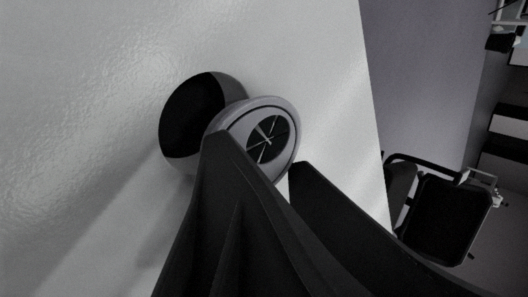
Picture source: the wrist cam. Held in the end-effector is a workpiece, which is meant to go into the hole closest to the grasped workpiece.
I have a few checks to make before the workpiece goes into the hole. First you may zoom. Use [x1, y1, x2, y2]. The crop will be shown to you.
[120, 0, 340, 220]
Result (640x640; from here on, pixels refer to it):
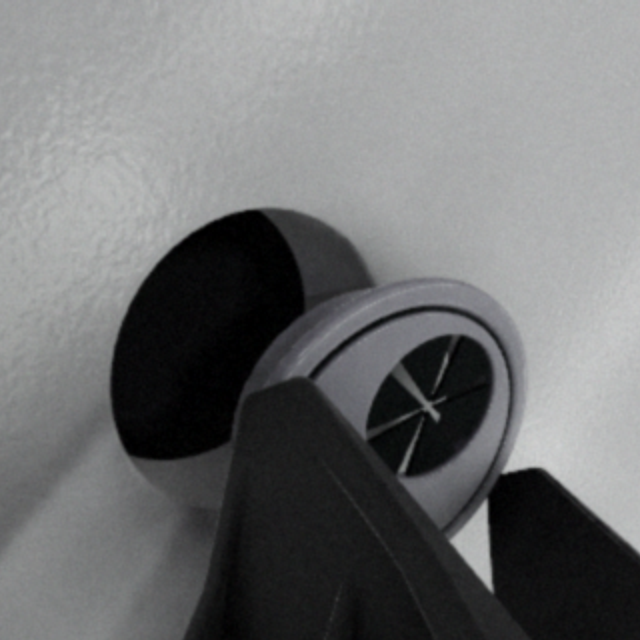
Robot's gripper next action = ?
Swing the workpiece's rear end 8 degrees up in the image, pivoting on its leading end. Shift the workpiece 17.6 mm closer to the camera. Then guide it straight in.
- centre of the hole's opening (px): (264, 368)
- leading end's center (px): (351, 413)
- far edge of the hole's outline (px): (361, 418)
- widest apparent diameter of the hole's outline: 317 px
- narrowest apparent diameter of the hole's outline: 255 px
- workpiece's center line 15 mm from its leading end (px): (400, 452)
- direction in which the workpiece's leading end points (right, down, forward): [-0.61, -0.46, 0.65]
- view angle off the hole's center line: 38 degrees
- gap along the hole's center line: 5.4 mm
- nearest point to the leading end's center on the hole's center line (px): (283, 378)
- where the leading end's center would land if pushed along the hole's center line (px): (332, 403)
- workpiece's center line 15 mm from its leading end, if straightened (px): (407, 442)
